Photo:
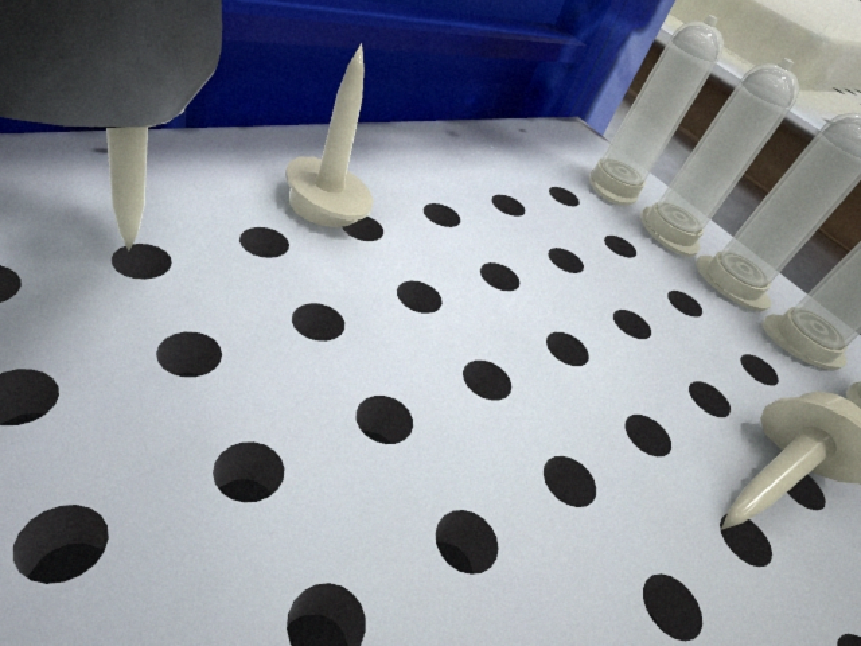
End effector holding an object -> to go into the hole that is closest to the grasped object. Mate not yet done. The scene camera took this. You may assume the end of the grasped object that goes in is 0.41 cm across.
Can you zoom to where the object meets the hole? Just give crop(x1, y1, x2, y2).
crop(20, 90, 270, 340)
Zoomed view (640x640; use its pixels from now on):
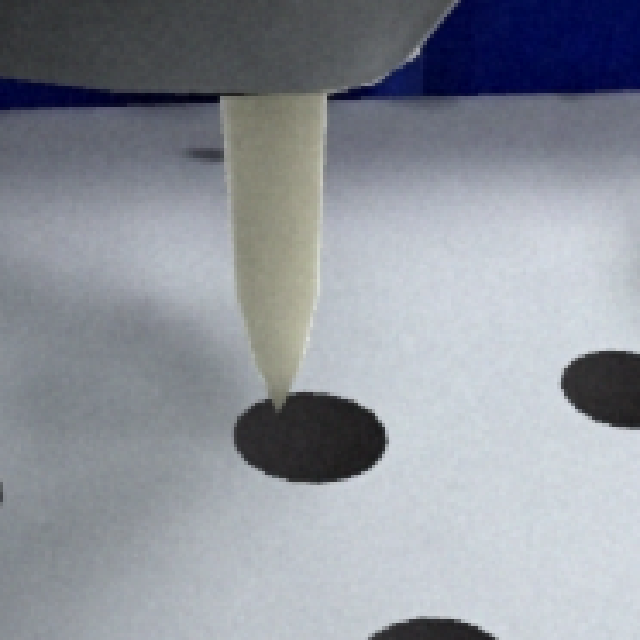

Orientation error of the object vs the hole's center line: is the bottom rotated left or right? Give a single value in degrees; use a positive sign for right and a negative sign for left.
-1

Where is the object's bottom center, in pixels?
(278, 413)

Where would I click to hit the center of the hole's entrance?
(311, 436)

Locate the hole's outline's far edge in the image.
(310, 391)

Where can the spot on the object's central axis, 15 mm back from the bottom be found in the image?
(275, 239)

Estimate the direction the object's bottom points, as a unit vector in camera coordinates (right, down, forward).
[-0.32, 0.68, 0.66]

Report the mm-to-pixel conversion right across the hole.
15.2

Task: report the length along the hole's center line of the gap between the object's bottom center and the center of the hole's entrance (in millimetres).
1.7

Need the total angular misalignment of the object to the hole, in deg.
1
